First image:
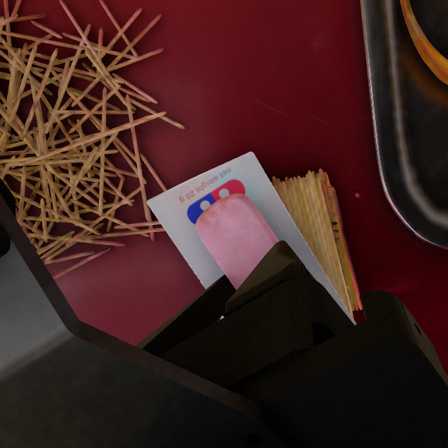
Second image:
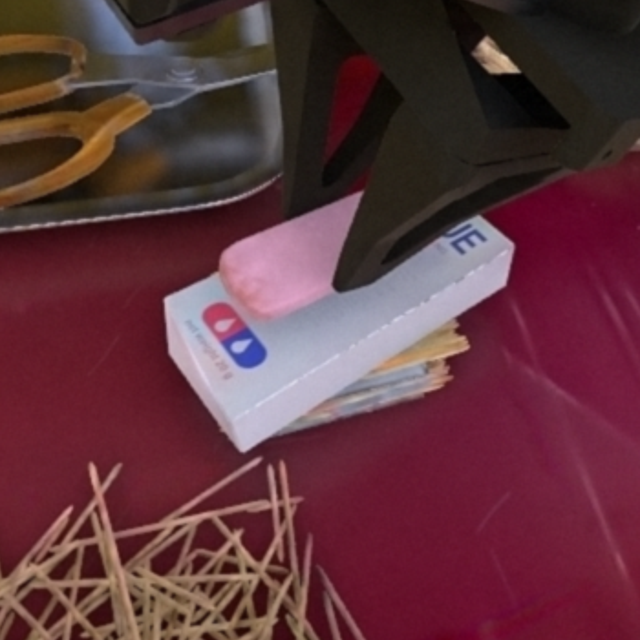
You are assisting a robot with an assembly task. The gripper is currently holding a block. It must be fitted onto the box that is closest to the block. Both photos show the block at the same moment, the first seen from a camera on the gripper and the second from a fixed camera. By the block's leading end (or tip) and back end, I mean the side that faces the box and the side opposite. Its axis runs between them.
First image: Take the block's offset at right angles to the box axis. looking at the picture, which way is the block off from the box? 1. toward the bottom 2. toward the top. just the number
2
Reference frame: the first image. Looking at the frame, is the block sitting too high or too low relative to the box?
Too high
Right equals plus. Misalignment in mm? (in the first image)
0.6 mm
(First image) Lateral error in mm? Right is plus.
0.6 mm
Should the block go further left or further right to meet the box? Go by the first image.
left
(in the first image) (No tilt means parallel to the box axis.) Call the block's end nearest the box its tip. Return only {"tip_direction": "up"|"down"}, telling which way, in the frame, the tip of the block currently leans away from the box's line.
{"tip_direction": "up"}
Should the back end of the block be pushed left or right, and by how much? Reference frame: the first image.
Right, 7°
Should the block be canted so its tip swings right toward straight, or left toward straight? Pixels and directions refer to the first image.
Left
